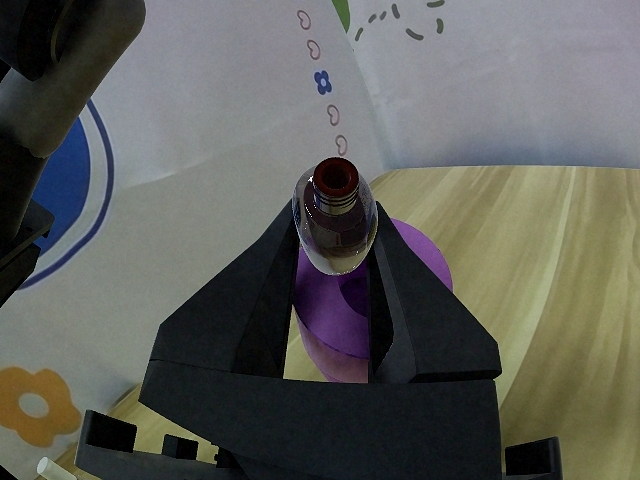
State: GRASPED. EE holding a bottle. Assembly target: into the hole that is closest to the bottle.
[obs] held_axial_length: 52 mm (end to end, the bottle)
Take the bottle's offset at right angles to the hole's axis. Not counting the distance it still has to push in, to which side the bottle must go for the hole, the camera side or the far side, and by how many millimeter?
To the camera side, 12.5 mm.
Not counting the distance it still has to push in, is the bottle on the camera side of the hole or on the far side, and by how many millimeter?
On the far side, 12.5 mm.
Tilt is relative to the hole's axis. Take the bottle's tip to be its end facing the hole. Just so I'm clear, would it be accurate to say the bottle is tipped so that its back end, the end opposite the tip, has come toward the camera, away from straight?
Yes
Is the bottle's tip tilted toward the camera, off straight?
No.
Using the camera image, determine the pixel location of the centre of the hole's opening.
(373, 277)
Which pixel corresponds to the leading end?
(333, 238)
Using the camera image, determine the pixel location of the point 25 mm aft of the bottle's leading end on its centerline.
(334, 215)
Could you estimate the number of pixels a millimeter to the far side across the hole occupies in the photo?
2.1
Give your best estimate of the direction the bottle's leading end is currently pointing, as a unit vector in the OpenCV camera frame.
[0.03, 0.31, 0.95]
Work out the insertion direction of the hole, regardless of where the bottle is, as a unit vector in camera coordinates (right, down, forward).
[0.03, 0.59, 0.81]
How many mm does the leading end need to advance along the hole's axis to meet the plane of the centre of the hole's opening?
7.0 mm
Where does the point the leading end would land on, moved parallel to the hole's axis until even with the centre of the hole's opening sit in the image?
(333, 248)
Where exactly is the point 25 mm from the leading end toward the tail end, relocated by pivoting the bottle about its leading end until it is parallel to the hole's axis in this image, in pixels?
(333, 196)
